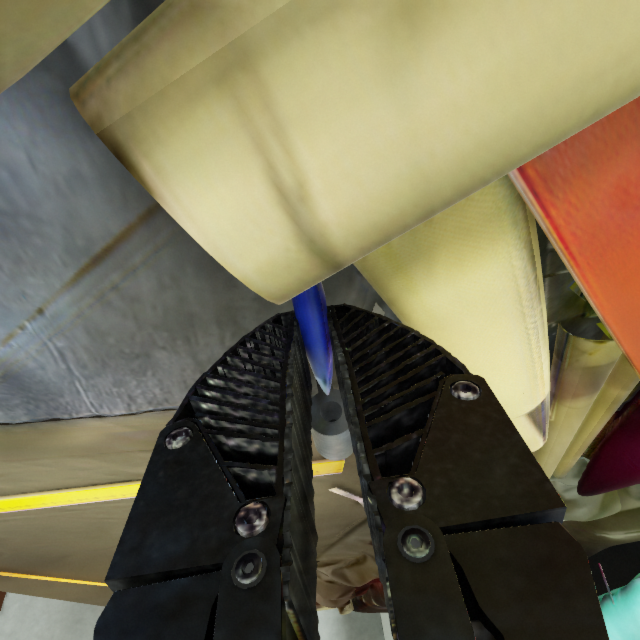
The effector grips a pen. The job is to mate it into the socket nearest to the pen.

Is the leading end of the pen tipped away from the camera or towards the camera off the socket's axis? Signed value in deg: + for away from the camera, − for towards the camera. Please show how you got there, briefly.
Leading end at (327, 393)
50 mm back along its center line: (313, 319)
If it were straight, that would be at (313, 316)
The difference has a component of 2.3 px towards the camera
At about 2.63 px/mm, that's 2.3 / 2.63 = 0.9 mm
Its rear end leans asin(0.9 / 50) = 1° that way, so its leading end points away from the camera
Answer: 1

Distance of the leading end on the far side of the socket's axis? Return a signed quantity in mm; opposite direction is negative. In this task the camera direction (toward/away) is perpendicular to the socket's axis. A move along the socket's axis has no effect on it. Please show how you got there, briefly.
Leading end at (327, 393), socket at (331, 411)
Gap along the axis ≈ 4.2 mm
Pushed straight in, it lands at (328, 398)
Its miss has a component of 13.2 px away from the camera
Scale that way ≈ 2.28 px/mm
Offset = 13.2 / 2.28 = 5.8 mm
Answer: 5.8

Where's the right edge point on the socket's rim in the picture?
(341, 409)

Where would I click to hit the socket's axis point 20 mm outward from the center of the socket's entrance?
(326, 387)

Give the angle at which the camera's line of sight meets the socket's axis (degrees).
25 degrees

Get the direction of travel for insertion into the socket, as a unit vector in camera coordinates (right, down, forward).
[0.10, 0.61, 0.78]

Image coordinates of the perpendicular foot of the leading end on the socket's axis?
(330, 406)

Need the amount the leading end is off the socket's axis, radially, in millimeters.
5.8 mm
